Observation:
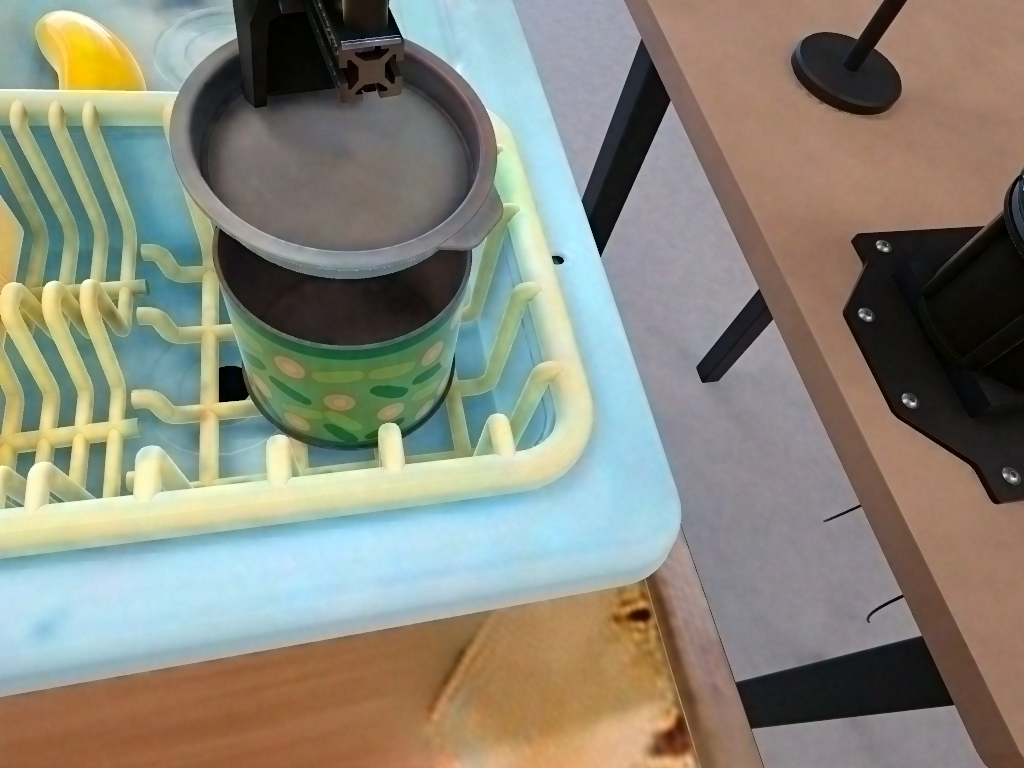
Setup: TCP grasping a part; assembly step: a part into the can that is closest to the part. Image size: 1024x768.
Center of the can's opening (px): (347, 244)
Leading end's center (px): (342, 166)
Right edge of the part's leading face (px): (474, 170)
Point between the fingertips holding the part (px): (307, 67)
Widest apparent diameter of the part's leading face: 275 px
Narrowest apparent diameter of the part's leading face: 209 px
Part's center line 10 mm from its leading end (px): (341, 132)
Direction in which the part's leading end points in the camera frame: [-0.20, 0.41, 0.89]
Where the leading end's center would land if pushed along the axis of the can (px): (346, 245)
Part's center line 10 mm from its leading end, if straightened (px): (340, 129)
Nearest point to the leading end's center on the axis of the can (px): (343, 165)

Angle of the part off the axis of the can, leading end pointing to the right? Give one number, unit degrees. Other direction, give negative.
0

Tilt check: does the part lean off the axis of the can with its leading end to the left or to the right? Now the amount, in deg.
0°

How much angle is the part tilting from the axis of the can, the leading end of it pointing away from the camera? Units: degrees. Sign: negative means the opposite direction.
5

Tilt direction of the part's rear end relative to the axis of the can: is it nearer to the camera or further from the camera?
Nearer

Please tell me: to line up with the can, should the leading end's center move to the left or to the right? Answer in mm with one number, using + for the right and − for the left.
0.3
